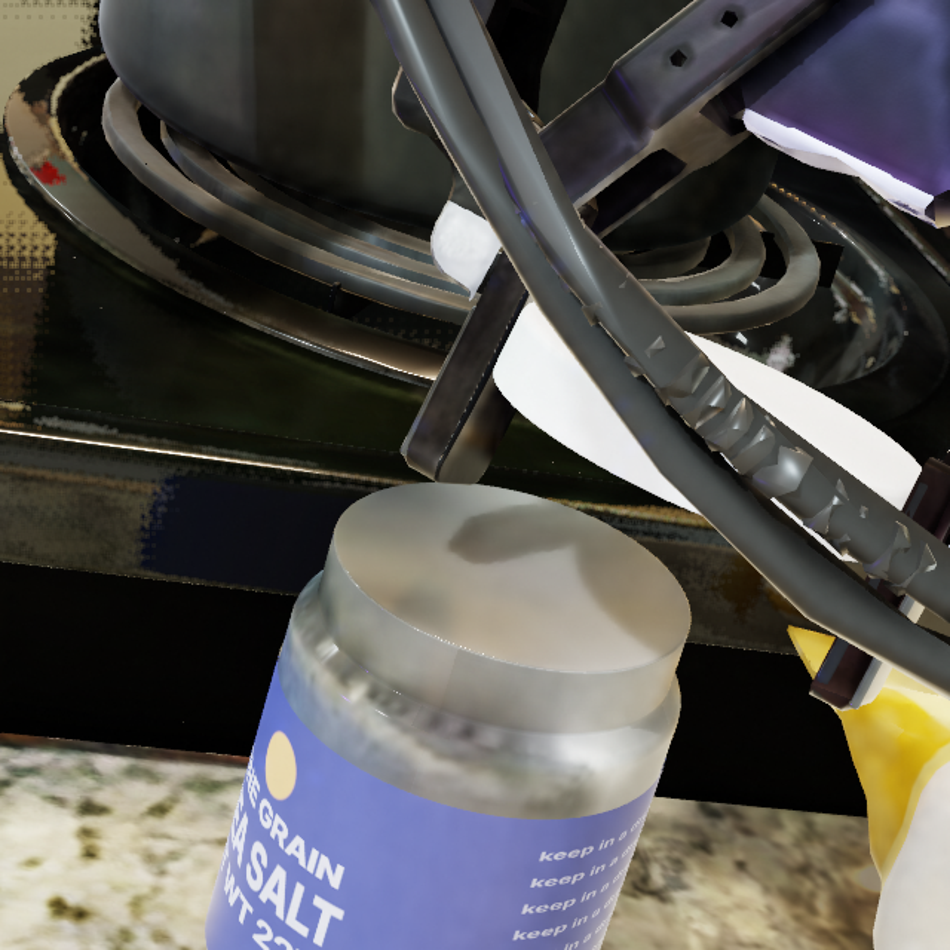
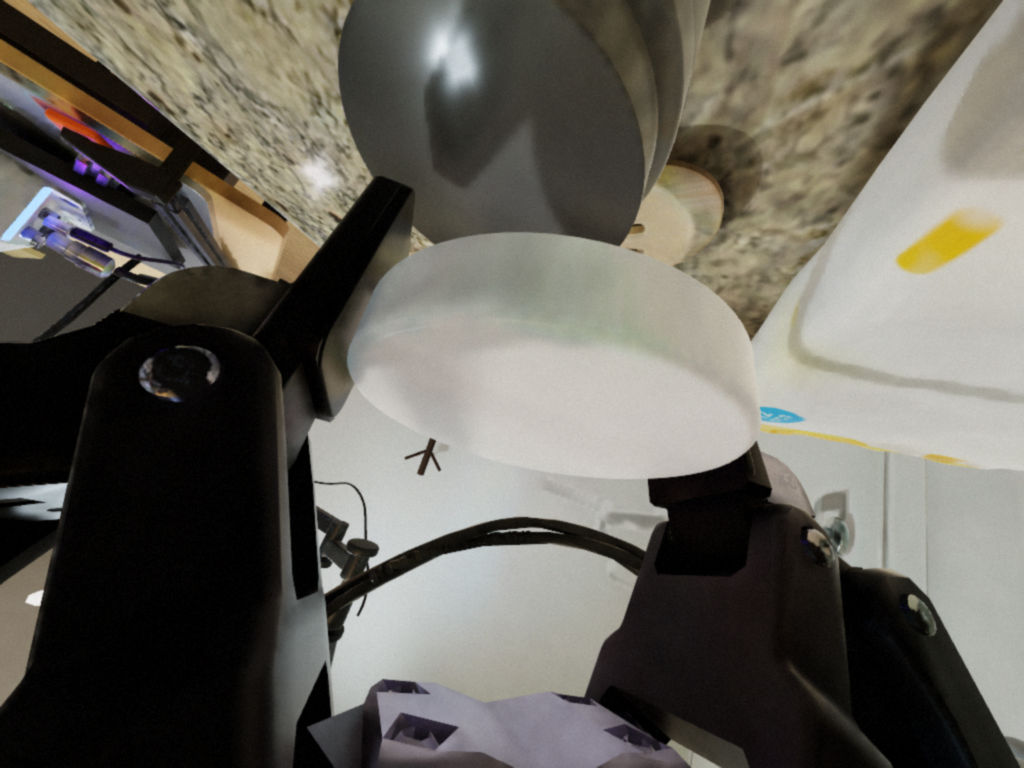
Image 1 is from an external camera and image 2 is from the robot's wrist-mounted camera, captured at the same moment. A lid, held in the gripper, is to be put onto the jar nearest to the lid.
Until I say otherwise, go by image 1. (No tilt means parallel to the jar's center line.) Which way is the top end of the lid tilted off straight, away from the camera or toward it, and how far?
Away from the camera, 10 degrees
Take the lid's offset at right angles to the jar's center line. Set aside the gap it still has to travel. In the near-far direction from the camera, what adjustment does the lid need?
Move it farther from the camera.
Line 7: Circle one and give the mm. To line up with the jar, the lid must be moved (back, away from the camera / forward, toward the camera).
Back, away from the camera, 9.2 mm
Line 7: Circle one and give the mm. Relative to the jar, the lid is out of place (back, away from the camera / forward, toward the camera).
Forward, toward the camera, 9.2 mm
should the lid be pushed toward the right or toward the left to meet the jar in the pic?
toward the left
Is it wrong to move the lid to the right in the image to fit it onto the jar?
Yes
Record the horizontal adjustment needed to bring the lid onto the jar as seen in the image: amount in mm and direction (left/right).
21.5 mm left
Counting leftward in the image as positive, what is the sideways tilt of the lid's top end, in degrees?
-7°
